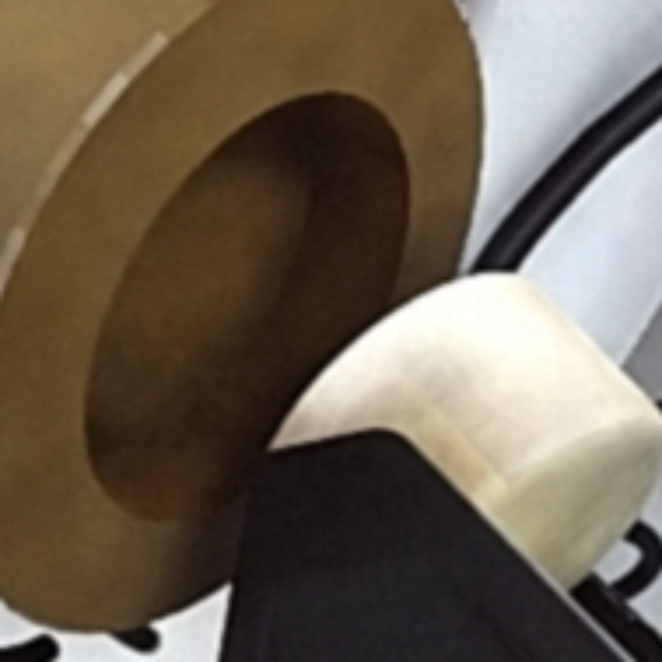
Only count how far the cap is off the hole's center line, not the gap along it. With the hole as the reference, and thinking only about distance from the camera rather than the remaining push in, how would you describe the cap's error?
Further from the camera than the target
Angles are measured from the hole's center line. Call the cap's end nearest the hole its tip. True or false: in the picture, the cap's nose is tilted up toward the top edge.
True
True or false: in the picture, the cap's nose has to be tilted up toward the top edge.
False
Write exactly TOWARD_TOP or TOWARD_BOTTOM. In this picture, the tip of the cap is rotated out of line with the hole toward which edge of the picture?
TOWARD_TOP
